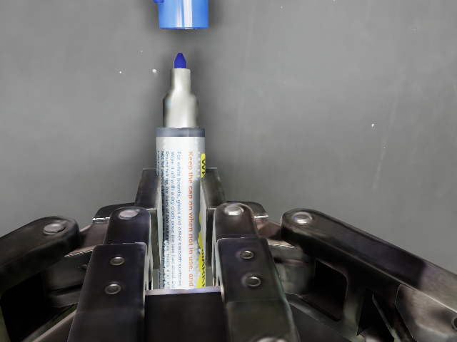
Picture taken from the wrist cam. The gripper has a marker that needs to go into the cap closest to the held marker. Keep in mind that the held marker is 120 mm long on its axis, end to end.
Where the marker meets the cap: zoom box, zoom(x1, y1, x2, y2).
zoom(100, 10, 230, 140)
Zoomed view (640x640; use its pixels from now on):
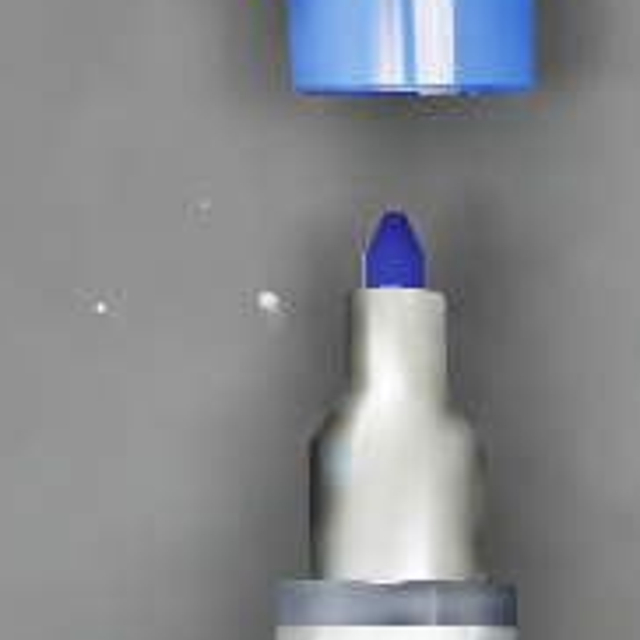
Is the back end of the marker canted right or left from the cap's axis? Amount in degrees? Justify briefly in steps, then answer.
Leading end at (394, 209)
30 mm back along its center line: (397, 618)
If it were straight, that would be at (411, 608)
The difference has a component of 13.2 px left
At about 13.15 px/mm, that's 13.2 / 13.15 = 1.0 mm
Its back end leans asin(1.0 / 30) = 2° that way, so its leading end points right
Final answer: 2° left
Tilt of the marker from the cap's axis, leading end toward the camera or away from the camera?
Away
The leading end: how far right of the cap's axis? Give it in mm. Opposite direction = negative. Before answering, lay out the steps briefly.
Leading end at (394, 209), cap at (414, 91)
Gap along the axis ≈ 8.2 mm
Pushed straight in, it lands at (389, 91)
Its miss has a component of 24.3 px left
Scale that way ≈ 13.8 px/mm
Offset = 24.3 / 13.8 = 1.8 mm
Final answer: -1.8
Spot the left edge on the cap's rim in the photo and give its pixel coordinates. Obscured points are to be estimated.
(323, 92)
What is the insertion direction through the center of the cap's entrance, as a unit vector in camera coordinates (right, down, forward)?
[-0.01, -0.95, -0.31]
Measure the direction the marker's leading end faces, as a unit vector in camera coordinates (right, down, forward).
[0.00, -1.00, -0.07]
